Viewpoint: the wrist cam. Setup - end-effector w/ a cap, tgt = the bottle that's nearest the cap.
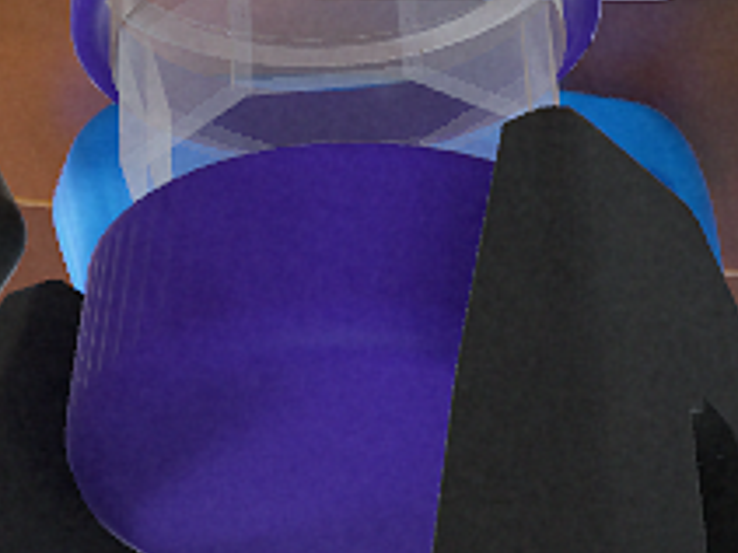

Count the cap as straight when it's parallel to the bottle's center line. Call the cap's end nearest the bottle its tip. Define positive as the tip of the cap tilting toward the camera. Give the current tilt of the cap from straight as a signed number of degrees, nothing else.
-5

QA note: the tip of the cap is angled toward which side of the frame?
Right

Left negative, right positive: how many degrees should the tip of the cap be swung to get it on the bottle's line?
-4°

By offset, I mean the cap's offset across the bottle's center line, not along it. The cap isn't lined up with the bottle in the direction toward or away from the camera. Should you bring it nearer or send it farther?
Nearer
